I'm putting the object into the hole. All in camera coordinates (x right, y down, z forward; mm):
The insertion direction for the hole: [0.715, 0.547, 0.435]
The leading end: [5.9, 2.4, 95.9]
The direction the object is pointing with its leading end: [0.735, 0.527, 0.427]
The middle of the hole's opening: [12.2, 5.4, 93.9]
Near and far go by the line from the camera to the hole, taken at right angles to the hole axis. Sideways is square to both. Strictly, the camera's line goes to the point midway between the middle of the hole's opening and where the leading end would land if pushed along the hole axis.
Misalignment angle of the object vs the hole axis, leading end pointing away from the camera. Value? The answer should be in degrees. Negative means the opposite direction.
0
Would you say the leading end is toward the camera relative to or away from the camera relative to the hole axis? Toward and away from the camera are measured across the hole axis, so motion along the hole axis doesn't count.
away
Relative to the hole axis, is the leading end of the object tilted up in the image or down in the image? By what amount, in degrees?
up, 2°
